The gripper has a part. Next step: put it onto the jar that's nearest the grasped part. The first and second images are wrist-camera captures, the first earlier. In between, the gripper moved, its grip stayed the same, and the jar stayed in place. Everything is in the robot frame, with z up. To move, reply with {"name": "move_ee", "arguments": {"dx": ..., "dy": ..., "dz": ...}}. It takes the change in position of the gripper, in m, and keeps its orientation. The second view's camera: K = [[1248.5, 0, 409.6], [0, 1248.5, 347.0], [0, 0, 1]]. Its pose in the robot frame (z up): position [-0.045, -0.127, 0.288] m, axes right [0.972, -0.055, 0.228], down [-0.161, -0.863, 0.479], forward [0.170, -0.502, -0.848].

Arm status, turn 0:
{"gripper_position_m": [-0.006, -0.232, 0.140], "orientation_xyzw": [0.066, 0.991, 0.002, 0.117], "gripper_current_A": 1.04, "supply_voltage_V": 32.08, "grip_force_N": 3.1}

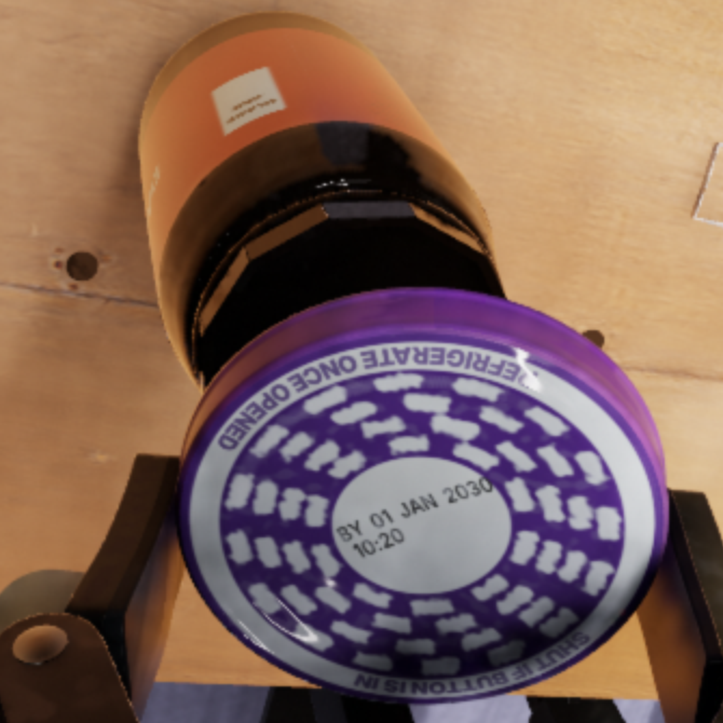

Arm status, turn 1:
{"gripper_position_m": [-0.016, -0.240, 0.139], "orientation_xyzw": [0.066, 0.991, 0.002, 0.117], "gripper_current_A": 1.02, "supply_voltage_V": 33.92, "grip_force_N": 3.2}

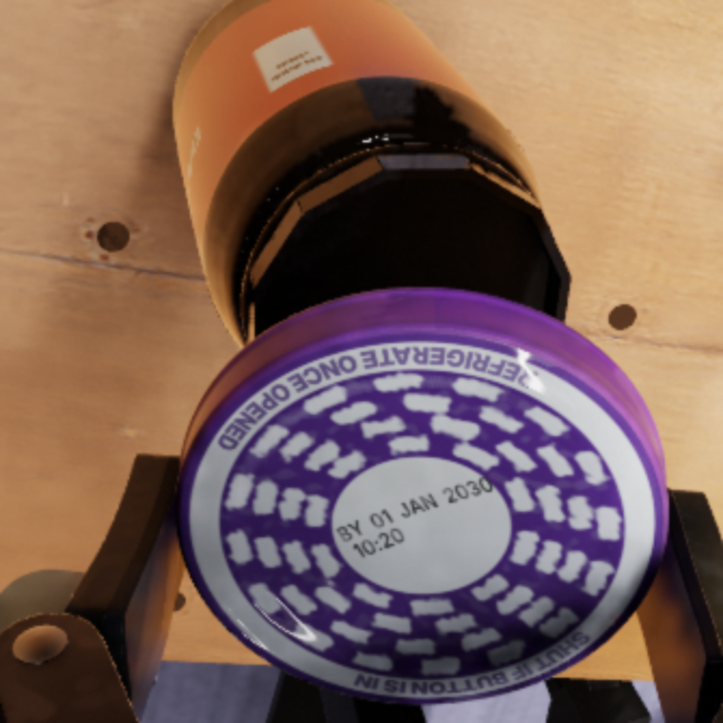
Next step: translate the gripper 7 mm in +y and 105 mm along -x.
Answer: {"name": "move_ee", "arguments": {"dx": -0.105, "dy": 0.007, "dz": 0.000}}
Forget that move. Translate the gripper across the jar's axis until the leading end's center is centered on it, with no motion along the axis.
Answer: {"name": "move_ee", "arguments": {"dx": 0.013, "dy": -0.006, "dz": 0.000}}
